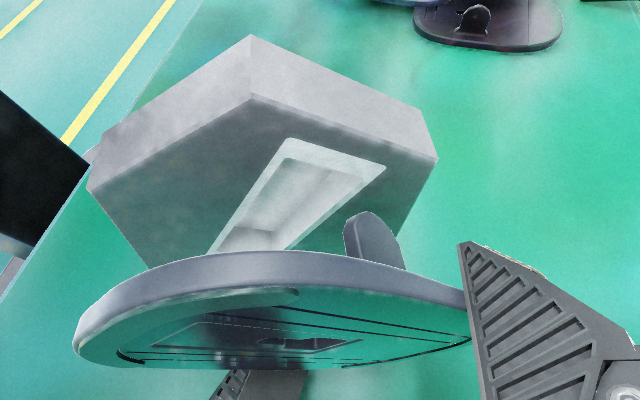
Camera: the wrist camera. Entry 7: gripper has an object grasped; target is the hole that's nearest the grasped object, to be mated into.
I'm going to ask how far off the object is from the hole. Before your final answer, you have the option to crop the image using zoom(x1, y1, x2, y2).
zoom(140, 10, 500, 370)
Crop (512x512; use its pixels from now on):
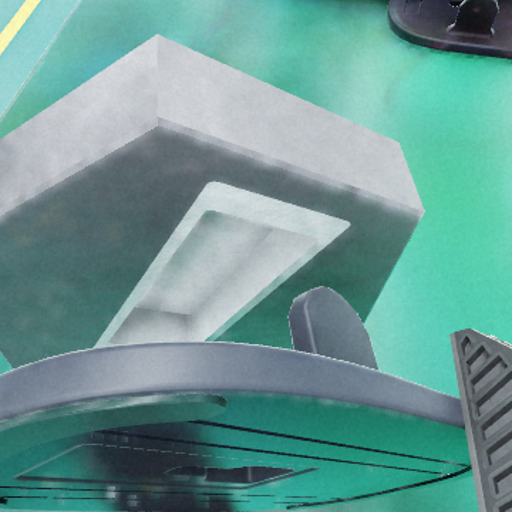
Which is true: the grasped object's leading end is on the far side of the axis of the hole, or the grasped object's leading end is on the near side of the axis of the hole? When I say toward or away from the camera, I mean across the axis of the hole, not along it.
Near side
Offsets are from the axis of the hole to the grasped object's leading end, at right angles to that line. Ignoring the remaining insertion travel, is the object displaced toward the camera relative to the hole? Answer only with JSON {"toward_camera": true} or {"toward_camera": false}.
{"toward_camera": true}
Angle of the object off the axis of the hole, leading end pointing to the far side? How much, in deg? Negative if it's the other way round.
+4
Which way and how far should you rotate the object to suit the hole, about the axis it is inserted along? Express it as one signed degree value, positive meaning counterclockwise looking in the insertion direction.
+15°
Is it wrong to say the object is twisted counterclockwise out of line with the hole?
Yes
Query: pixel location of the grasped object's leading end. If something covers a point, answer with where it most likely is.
[225, 345]
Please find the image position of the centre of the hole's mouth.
[197, 299]
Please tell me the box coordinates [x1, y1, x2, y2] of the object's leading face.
[133, 279, 346, 390]
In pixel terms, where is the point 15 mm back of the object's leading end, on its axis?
[230, 407]
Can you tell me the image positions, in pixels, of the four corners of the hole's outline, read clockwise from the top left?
[207, 208], [320, 239], [191, 351], [107, 343]
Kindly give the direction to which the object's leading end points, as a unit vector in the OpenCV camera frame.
[-0.11, -0.82, 0.56]
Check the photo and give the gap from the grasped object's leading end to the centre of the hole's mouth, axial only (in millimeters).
14.3
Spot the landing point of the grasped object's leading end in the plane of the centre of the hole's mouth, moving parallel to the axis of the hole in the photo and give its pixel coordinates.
[221, 292]
